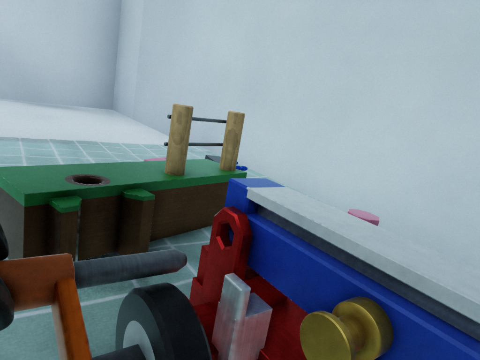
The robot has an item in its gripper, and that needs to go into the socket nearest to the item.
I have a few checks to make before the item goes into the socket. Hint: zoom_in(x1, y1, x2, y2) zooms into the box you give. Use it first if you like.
zoom_in(80, 170, 270, 360)
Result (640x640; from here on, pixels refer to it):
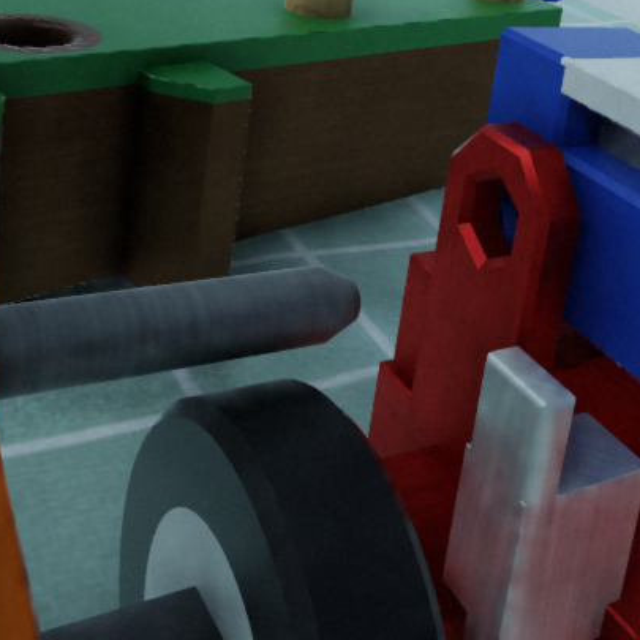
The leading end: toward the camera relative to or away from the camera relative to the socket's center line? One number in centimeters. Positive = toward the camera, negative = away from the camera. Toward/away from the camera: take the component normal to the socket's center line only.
-0.79
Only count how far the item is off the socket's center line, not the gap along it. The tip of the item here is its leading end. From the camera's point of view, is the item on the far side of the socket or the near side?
The far side
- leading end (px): (351, 299)
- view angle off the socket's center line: 56°
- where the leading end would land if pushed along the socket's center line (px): (455, 282)
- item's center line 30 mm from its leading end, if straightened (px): (53, 347)
